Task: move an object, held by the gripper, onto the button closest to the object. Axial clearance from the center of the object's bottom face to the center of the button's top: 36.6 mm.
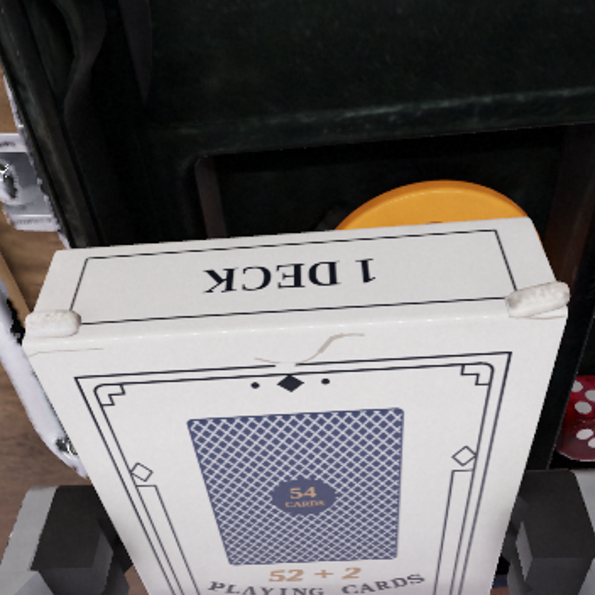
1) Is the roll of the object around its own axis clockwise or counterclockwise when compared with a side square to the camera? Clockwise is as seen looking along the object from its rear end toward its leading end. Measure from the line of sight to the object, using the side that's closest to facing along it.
Counterclockwise
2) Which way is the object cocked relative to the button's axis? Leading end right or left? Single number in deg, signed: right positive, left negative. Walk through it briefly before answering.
Leading end at (308, 437)
10 mm back along its center line: (309, 484)
If it were straight, that would be at (310, 483)
The difference has a component of 1.0 px left
At about 5.84 px/mm, that's 1.0 / 5.84 = 0.2 mm
Its rear end leans asin(0.2 / 10) = 1° that way, so its leading end points right
=> +1
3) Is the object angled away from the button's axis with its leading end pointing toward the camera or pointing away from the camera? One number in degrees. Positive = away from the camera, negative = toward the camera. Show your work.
Leading end at (308, 437)
10 mm back along its center line: (309, 484)
If it were straight, that would be at (310, 483)
The difference has a component of 0.6 px away from the camera
At about 3.5 px/mm, that's 0.6 / 3.5 = 0.2 mm
Its rear end leans asin(0.2 / 10) = 1° that way, so its leading end points toward the camera
=> -1
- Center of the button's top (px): (428, 291)
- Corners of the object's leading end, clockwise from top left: (53, 247), (531, 213), (463, 553), (182, 564)
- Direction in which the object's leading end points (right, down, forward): [0.00, -0.74, 0.68]
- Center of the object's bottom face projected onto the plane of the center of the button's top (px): (302, 305)
